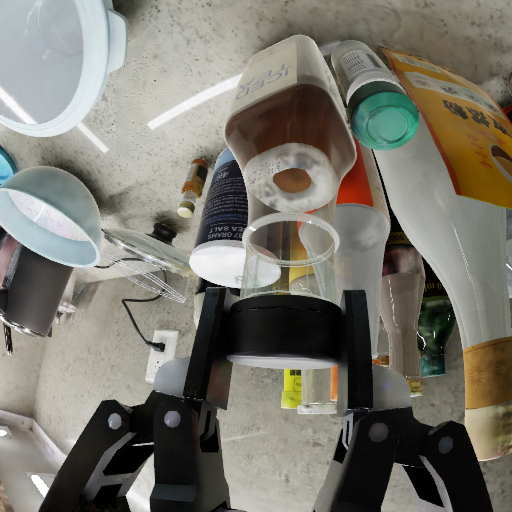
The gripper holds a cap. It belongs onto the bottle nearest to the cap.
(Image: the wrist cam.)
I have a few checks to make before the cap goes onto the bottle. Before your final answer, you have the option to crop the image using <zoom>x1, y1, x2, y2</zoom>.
<zoom>150, 200, 350, 400</zoom>
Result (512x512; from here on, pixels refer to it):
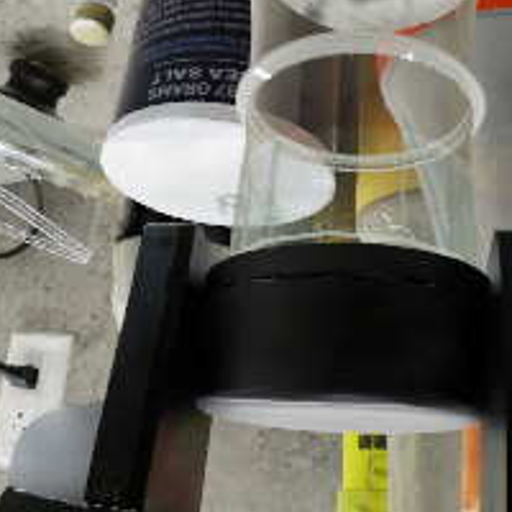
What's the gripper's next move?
It's lined up and straight, so guide it straight on.
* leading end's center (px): (348, 290)
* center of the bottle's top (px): (350, 278)
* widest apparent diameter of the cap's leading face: 288 px
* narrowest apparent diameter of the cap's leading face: 86 px
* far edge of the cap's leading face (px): (346, 325)
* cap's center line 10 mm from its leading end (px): (345, 361)
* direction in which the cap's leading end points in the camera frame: [0.09, -0.87, 0.49]
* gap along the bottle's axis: 2 mm
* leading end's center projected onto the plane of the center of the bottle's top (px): (349, 278)
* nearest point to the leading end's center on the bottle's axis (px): (349, 290)
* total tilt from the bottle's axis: 0.7°
